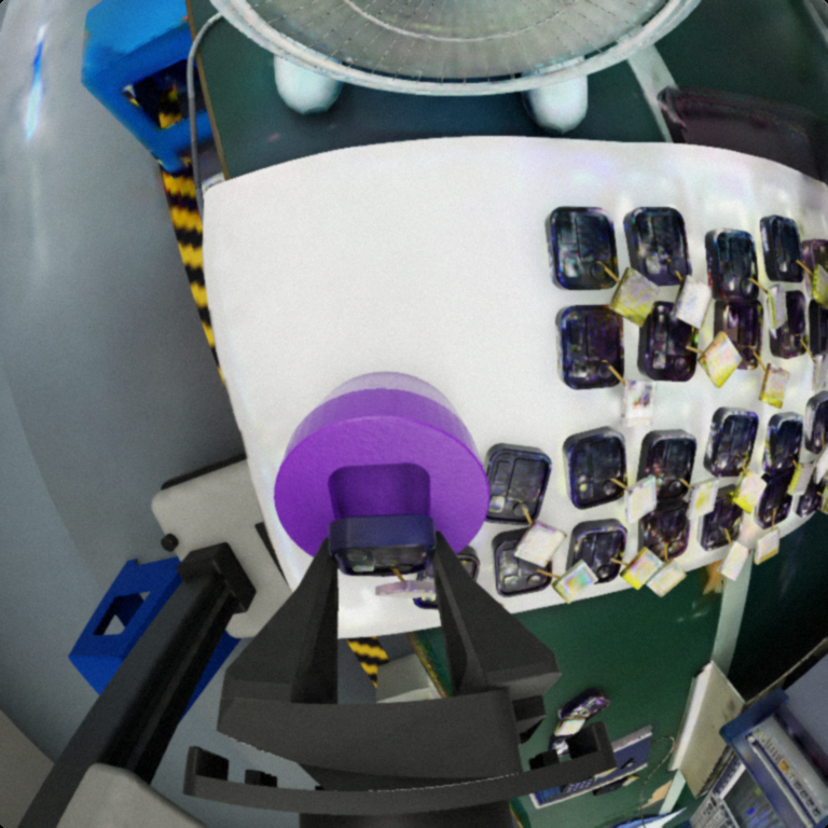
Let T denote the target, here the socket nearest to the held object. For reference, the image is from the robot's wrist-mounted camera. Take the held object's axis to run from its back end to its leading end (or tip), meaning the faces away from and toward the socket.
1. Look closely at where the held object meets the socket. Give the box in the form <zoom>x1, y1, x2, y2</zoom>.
<zoom>300, 450, 510, 660</zoom>
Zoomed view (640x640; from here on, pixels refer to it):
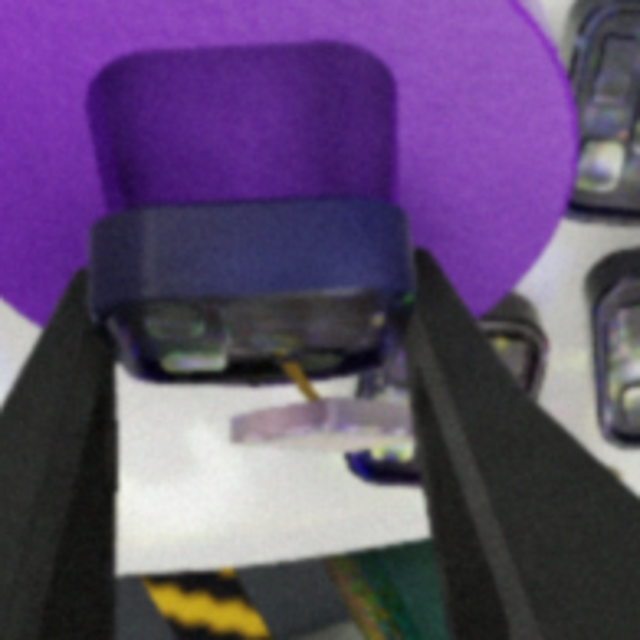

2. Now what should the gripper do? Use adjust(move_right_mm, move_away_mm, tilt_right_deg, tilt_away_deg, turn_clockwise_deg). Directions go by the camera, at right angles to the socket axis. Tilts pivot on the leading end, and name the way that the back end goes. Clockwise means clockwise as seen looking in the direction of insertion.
adjust(-0.4, -0.2, -3, -26, -2)

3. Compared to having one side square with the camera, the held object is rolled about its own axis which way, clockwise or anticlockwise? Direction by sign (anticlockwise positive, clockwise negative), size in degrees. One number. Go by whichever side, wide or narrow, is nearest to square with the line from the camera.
1

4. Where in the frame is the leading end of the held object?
(252, 257)

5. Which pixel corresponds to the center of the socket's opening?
(250, 188)

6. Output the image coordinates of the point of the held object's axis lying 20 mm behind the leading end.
(261, 400)

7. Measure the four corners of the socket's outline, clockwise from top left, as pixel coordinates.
(74, 53), (397, 35), (399, 297), (129, 311)

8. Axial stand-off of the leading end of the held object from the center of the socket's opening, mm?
14 mm

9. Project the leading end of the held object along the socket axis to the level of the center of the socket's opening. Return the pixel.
(252, 189)

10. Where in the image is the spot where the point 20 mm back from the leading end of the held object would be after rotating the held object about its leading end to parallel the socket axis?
(253, 372)
